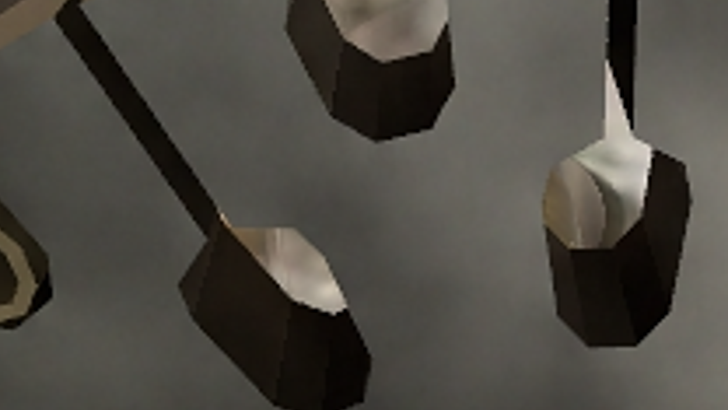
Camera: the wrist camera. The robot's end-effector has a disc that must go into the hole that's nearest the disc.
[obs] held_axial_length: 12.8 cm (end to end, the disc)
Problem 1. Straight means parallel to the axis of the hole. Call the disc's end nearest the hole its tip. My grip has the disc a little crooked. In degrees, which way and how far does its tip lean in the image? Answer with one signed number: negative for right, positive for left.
-4°
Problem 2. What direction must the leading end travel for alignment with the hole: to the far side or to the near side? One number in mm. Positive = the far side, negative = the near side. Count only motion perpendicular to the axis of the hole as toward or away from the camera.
5.6
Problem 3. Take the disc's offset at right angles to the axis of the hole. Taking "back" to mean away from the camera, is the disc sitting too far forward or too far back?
too far forward
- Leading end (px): [522, 207]
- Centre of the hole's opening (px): [527, 234]
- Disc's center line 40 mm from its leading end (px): [545, 382]
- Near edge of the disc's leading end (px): [507, 163]
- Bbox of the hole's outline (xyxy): [432, 145, 620, 316]
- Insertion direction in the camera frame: [-0.16, -0.44, 0.88]
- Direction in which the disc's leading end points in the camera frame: [-0.09, -0.46, 0.88]
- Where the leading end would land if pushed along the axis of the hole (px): [518, 197]
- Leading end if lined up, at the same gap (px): [531, 245]
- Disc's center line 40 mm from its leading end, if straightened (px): [574, 374]
